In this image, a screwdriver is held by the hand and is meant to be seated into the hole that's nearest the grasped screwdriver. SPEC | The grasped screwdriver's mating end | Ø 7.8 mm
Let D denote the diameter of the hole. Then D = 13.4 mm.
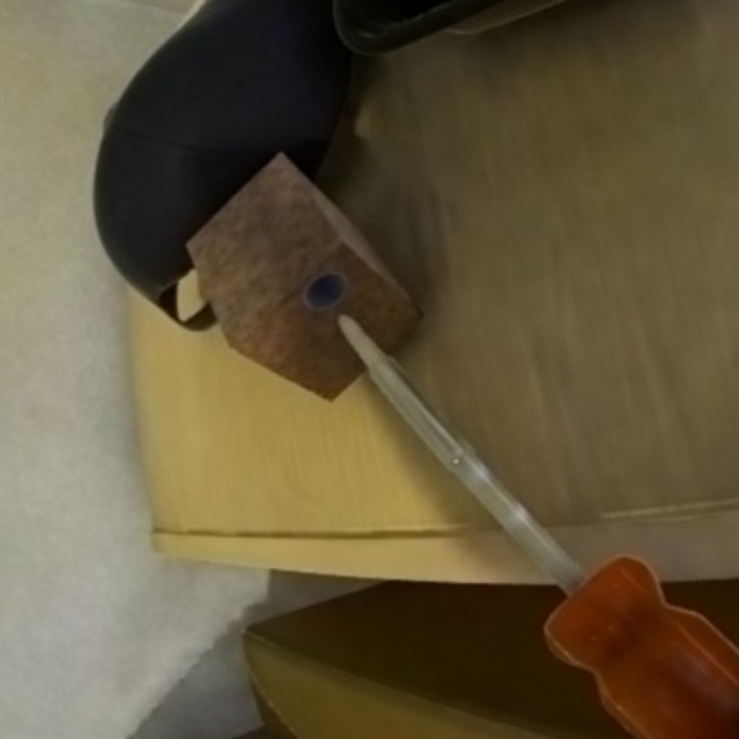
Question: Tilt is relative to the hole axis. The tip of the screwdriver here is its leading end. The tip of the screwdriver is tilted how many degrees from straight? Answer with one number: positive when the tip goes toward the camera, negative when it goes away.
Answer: +1.9°
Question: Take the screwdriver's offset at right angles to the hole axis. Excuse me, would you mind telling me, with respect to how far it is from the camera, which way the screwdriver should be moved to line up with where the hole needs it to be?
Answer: Farther from the camera
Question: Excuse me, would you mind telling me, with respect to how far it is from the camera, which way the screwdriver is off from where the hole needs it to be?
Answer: Too near the camera
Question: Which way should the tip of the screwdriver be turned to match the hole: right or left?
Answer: Right
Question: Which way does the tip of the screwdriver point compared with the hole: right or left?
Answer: Left
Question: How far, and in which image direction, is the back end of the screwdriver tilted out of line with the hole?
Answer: 4.8° to the right
